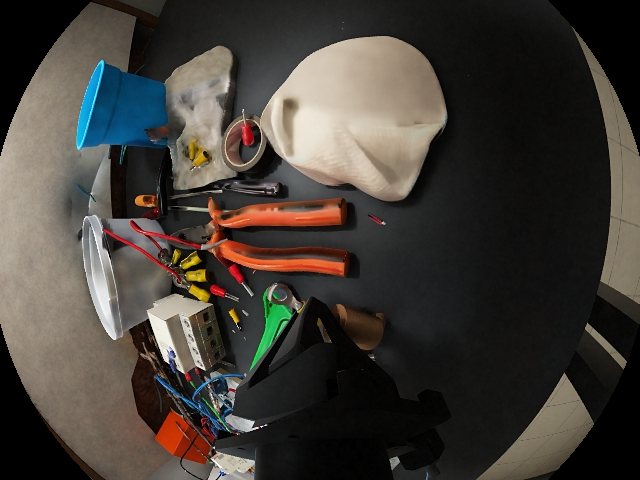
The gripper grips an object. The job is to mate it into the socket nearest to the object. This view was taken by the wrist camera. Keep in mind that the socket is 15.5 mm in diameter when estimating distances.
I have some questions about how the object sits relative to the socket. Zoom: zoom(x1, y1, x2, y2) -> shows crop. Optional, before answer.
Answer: zoom(260, 260, 370, 370)
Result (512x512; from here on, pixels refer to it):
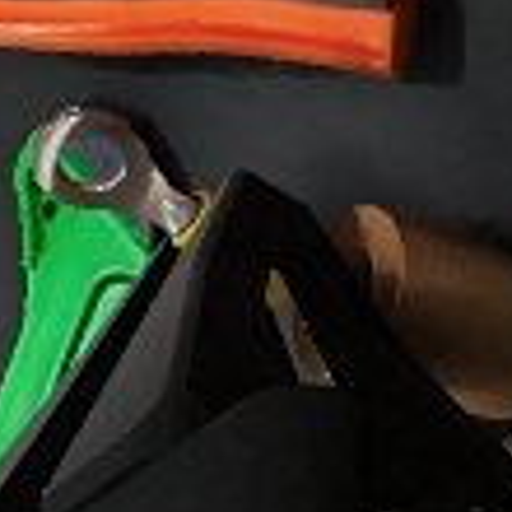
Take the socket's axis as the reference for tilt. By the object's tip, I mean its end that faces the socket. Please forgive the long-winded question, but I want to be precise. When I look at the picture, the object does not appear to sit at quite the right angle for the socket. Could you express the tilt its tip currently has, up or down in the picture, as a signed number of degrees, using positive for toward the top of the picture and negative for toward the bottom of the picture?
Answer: -9°
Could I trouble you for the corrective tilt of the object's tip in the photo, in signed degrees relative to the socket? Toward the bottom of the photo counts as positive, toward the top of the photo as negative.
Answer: -9°
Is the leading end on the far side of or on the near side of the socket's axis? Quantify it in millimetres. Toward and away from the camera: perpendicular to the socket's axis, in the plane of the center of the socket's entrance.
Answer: 2.7 mm to the far side
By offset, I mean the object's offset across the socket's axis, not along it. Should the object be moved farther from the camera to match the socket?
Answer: No
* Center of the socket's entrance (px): (343, 291)
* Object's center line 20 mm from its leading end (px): (182, 213)
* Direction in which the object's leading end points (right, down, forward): [0.76, 0.56, 0.32]
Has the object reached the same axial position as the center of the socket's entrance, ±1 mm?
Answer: No
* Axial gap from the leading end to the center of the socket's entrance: 9.4 mm
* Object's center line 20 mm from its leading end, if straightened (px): (172, 233)
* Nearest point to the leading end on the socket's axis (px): (293, 276)
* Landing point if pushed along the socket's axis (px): (335, 285)
